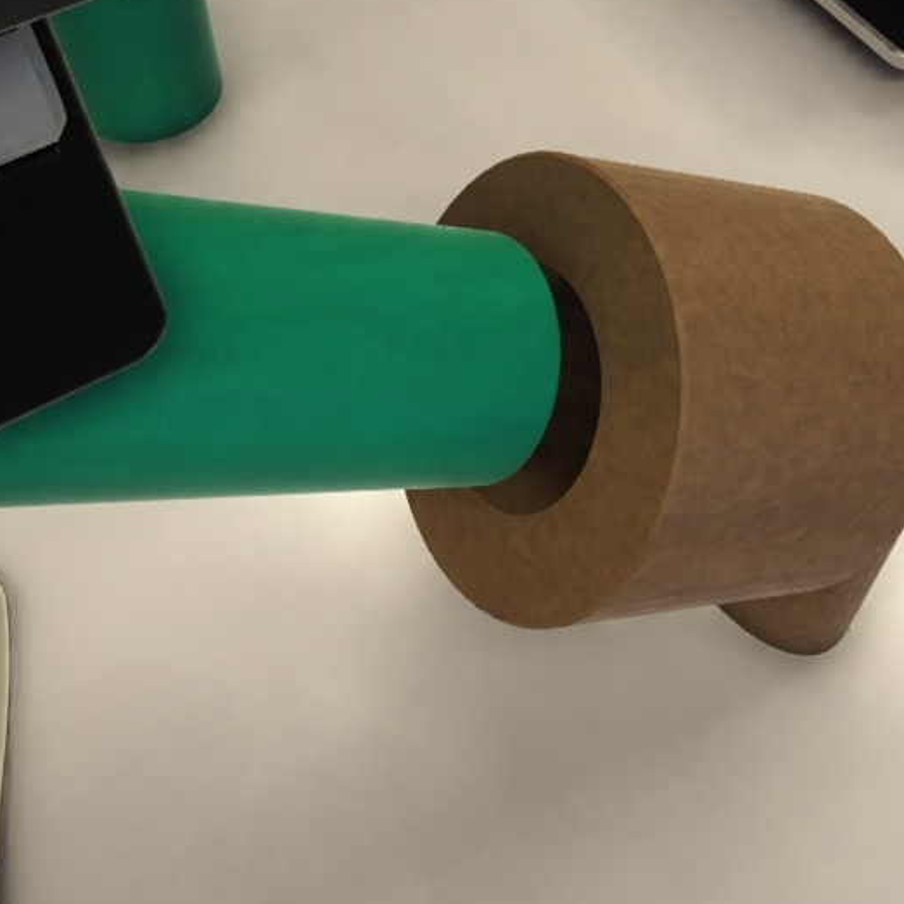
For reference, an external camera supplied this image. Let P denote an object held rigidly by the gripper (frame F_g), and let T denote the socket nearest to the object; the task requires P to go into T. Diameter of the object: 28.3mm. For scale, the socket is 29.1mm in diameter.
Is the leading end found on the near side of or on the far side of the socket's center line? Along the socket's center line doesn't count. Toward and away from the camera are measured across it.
near side
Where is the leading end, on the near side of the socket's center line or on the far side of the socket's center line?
near side
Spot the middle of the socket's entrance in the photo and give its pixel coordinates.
(517, 386)
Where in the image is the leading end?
(482, 357)
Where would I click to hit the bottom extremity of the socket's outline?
(514, 515)
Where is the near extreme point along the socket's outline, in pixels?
(601, 389)
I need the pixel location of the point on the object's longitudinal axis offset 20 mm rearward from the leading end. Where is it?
(322, 352)
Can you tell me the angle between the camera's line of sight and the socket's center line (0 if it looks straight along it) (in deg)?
52
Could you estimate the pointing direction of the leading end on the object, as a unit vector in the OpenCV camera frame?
[0.74, 0.06, 0.67]
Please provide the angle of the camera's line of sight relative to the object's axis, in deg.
54
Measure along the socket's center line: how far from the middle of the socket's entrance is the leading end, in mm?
5.6 mm
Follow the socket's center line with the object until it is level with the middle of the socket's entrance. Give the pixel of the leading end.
(522, 358)
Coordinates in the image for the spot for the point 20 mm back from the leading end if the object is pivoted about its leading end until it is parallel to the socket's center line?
(321, 353)
